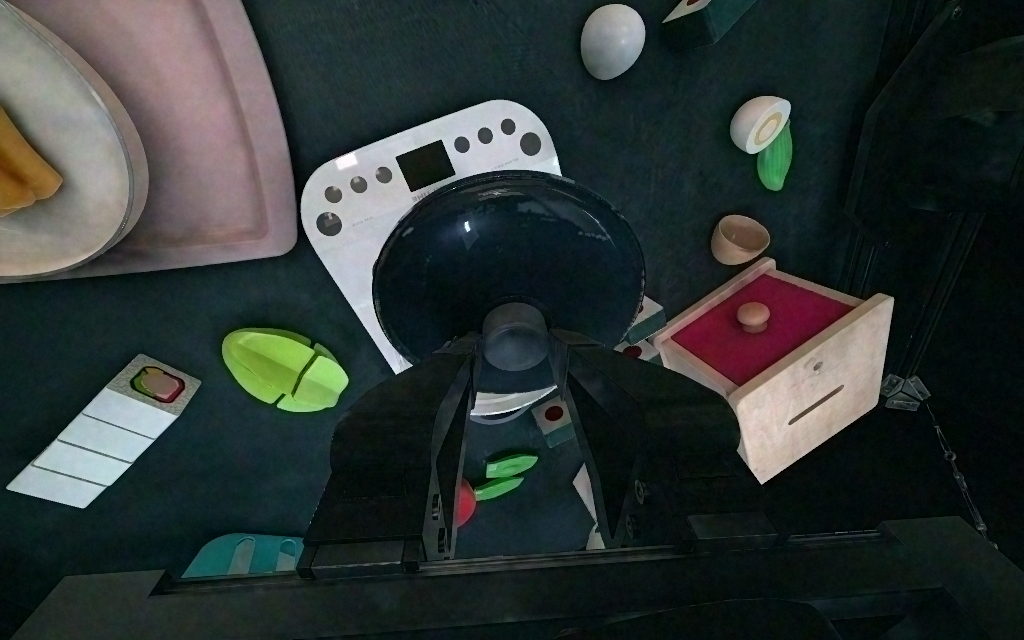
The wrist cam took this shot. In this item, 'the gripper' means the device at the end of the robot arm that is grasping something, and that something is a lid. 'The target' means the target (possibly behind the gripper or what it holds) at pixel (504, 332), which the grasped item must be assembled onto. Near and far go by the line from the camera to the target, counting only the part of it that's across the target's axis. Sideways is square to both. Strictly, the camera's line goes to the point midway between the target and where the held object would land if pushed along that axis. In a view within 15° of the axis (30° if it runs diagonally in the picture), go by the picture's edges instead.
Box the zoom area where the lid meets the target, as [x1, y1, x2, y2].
[210, 0, 810, 600]
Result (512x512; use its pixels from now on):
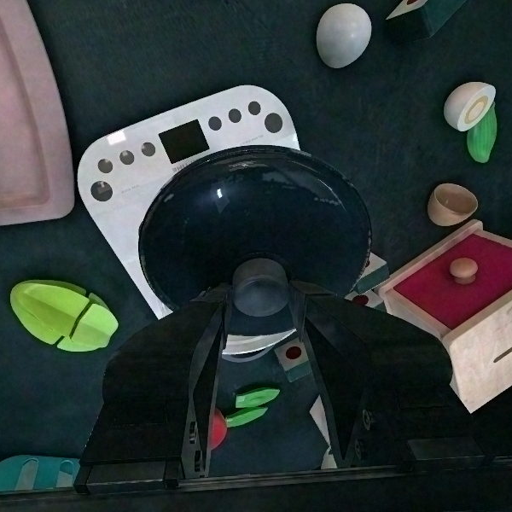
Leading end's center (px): (256, 257)
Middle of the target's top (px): (251, 283)
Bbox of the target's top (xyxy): [156, 192, 331, 354]
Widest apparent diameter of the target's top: 183 px
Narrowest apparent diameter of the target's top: 153 px
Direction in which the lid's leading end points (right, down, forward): [-0.08, -0.66, 0.75]
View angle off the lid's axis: 39°
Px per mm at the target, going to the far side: 1.3
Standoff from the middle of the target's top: 26.3 mm
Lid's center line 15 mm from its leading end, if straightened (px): (266, 269)
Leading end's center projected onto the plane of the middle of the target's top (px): (243, 239)
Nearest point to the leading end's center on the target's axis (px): (264, 305)

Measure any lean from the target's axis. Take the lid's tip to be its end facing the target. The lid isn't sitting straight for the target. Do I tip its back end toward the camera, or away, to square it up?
Toward

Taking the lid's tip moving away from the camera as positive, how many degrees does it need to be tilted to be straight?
5°

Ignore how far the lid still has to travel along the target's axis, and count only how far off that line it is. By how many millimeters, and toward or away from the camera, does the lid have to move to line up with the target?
29.3 mm away from the camera.

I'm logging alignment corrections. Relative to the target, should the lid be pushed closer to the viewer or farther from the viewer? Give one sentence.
It should be pushed farther from the viewer.

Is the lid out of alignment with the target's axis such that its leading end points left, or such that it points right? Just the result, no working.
Right

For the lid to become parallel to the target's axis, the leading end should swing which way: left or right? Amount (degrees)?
18° left
